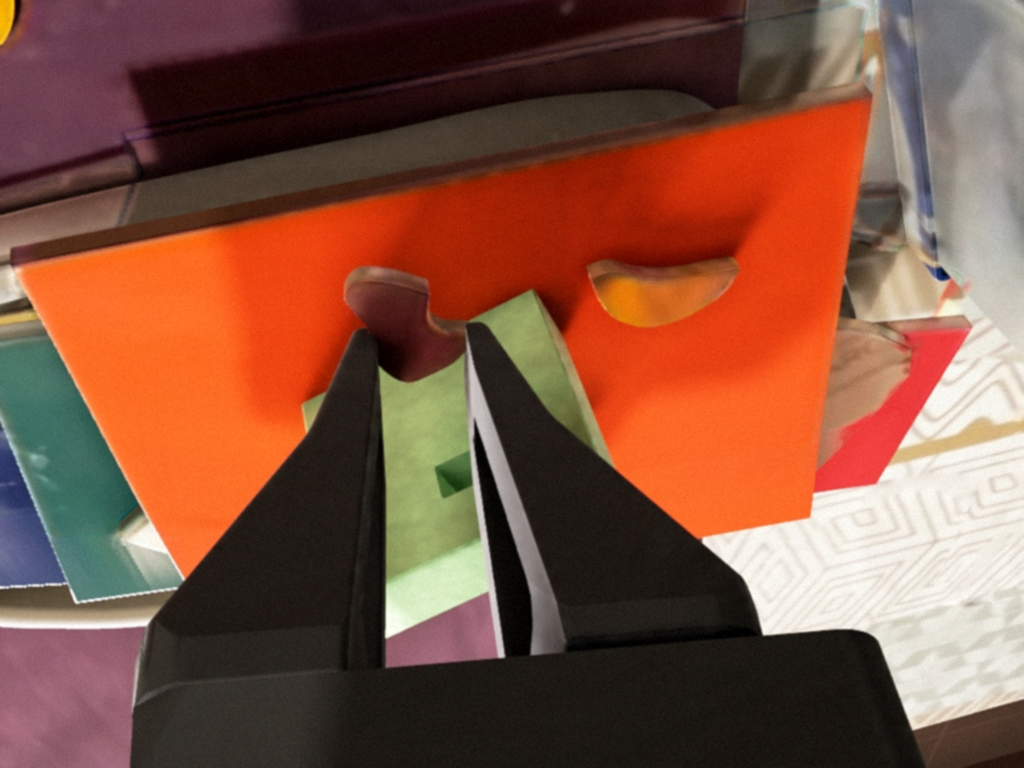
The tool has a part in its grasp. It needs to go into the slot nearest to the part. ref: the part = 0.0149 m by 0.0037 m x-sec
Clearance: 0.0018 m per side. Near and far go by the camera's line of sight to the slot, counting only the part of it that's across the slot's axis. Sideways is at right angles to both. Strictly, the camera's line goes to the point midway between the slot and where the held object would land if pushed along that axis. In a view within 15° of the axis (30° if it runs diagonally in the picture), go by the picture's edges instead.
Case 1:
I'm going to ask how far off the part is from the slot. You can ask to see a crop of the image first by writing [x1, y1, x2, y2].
[340, 190, 760, 610]
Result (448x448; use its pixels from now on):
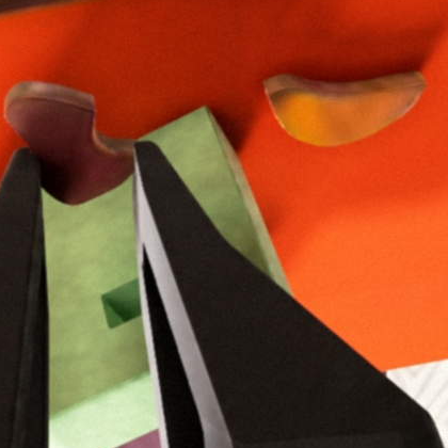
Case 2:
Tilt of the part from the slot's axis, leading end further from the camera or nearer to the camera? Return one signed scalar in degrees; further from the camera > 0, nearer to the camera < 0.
-10
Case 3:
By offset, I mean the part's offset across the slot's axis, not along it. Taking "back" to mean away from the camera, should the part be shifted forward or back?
back
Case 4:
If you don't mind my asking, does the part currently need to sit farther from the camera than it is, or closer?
farther
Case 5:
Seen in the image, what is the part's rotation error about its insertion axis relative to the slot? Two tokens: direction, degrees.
clockwise 4
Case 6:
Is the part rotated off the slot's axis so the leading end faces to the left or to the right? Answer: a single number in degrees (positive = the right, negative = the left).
3
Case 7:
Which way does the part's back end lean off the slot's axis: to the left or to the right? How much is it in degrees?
Left, 3°
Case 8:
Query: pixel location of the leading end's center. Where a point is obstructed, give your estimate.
(106,185)
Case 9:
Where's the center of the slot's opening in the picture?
(154,289)
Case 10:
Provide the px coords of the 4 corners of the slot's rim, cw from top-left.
(99,295), (198,248), (209,282), (109,330)
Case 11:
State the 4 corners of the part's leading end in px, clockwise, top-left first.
(71,195), (140,159), (142,175), (72,212)
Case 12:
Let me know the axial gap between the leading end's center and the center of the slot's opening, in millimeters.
29 mm
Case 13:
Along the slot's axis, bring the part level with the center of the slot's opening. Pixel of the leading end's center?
(182,283)
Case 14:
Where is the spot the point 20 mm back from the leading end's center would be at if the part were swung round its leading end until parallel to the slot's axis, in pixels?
(42,102)
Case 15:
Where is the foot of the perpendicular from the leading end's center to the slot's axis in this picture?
(75,193)
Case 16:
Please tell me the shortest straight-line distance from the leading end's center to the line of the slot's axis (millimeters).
5 mm
